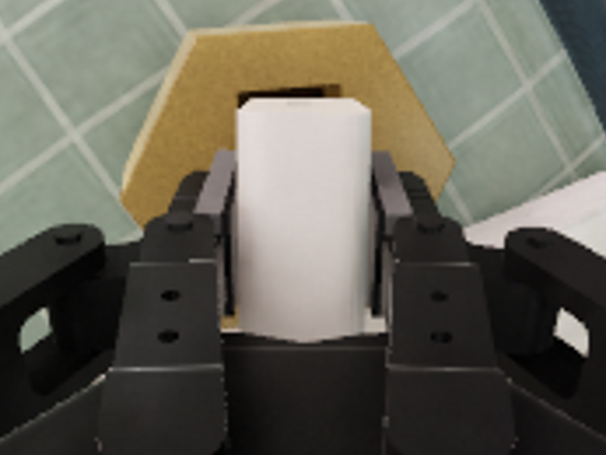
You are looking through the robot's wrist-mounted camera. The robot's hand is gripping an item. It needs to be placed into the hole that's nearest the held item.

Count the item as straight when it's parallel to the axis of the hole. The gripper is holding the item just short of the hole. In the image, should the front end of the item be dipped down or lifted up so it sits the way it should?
up
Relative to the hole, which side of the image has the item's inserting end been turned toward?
Right
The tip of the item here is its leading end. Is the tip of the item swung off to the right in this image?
Yes.
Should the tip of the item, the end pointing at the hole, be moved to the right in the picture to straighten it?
No
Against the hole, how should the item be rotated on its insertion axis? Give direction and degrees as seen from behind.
Anticlockwise 4°
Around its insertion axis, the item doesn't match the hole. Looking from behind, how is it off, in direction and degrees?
Clockwise by 4°
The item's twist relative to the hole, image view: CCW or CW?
CW
